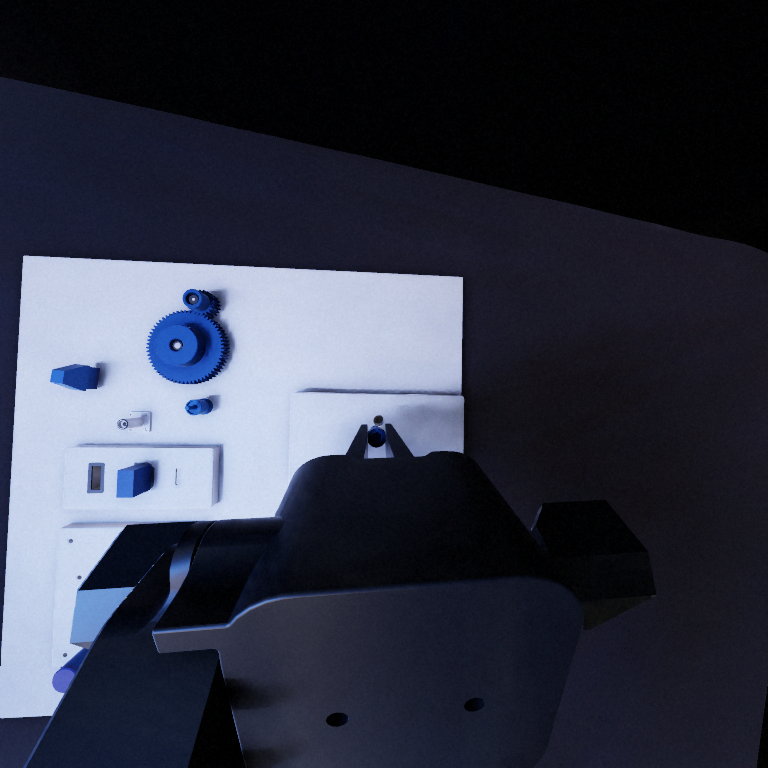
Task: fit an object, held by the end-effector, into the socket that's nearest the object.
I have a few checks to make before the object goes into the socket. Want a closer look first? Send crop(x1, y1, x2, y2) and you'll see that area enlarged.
crop(330, 380, 430, 480)
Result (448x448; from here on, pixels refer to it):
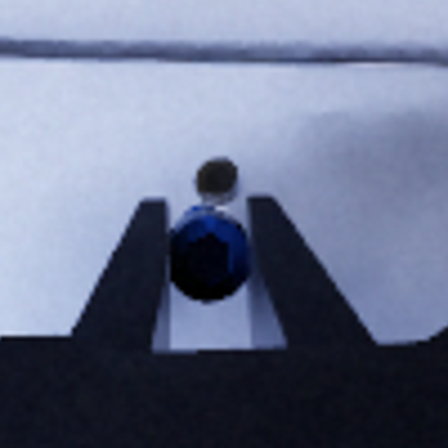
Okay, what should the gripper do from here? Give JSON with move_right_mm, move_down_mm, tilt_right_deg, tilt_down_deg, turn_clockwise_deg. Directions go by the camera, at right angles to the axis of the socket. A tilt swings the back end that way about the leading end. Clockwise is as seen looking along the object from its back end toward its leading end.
{"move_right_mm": 3.7, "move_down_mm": -4.5, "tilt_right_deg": -1, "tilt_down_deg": 0, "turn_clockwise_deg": 0}
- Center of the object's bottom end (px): [202, 227]
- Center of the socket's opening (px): [218, 181]
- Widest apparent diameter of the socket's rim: 47 px
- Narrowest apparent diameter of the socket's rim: 46 px
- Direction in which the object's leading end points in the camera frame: [-0.07, 0.02, 1.00]
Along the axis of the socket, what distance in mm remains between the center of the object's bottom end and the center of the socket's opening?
Hard to tell when looking along the axis: probably 15 to 38 mm. A side view would help.
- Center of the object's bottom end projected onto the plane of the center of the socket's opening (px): [199, 205]
